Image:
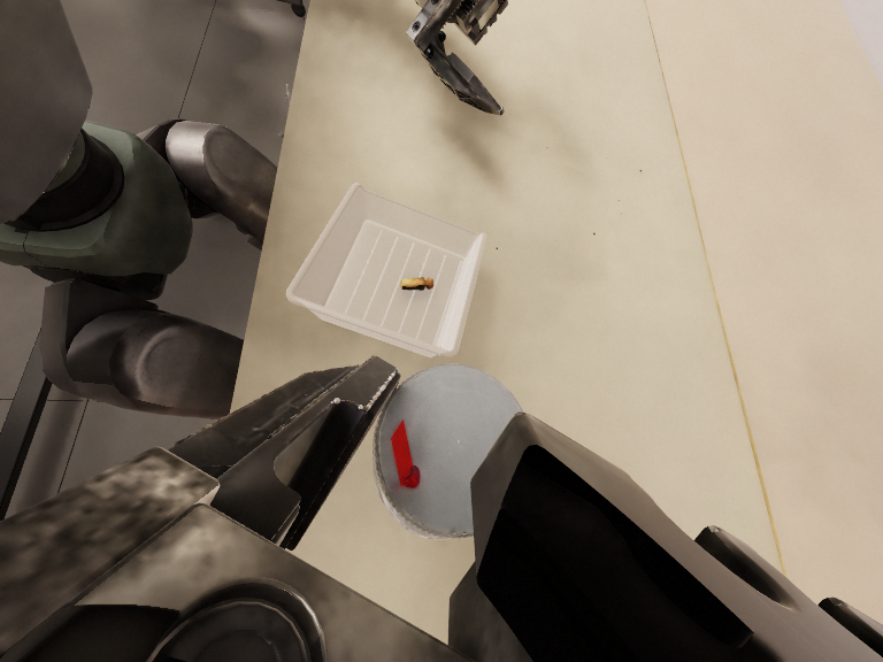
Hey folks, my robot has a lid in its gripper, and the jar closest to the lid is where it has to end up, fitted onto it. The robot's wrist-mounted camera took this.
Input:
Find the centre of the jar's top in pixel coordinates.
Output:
[447, 467]
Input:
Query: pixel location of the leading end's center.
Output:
[451, 443]
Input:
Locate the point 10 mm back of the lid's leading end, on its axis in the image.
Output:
[460, 441]
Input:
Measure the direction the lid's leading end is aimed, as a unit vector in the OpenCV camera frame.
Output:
[-0.24, 0.38, 0.89]
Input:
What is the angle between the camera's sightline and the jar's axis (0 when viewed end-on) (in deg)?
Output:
14.5°
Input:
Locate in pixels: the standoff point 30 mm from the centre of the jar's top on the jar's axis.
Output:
[472, 486]
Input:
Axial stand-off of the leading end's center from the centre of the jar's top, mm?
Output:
Can't tell exactly from nearly end-on: about 0 to 13 mm. A look from the side would settle it.
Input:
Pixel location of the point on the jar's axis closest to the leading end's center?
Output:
[450, 469]
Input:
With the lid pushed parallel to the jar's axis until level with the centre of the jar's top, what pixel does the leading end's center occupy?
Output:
[448, 442]
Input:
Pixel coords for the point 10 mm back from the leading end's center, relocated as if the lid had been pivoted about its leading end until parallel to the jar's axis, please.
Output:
[458, 446]
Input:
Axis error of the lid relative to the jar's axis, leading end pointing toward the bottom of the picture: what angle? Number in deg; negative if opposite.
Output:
7.6
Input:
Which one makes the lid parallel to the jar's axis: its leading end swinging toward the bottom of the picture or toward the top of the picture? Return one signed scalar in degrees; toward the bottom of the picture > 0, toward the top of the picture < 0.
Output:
-7.6
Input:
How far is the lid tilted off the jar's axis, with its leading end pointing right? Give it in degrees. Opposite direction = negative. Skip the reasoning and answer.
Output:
-3.3
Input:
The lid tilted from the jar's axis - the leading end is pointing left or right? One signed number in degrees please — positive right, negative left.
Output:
-3.3
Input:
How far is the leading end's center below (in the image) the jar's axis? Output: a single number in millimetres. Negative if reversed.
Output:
-8
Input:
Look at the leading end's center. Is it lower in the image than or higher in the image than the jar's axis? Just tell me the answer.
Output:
Higher
